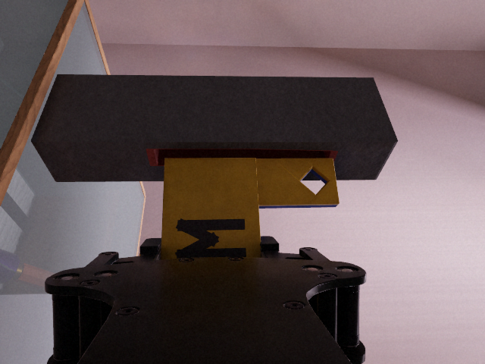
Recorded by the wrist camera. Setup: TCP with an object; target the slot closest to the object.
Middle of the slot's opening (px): [243, 157]
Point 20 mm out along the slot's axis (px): [245, 189]
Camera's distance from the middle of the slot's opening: 18.7 cm
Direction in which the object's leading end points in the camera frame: [-0.04, -0.93, 0.36]
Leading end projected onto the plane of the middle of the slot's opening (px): [249, 156]
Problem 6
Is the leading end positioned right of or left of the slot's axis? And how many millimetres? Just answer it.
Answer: Right, 3 mm
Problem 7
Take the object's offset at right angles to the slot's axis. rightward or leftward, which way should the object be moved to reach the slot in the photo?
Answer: leftward
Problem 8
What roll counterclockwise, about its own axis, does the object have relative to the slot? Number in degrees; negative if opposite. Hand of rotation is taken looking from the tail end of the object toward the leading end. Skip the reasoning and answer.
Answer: -1
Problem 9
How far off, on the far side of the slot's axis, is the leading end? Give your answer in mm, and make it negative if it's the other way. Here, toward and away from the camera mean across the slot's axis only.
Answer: 0
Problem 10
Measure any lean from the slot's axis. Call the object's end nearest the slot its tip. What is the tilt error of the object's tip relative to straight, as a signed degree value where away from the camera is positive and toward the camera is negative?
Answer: -15°
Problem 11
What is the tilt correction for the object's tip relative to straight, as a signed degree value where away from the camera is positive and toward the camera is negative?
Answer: +15°
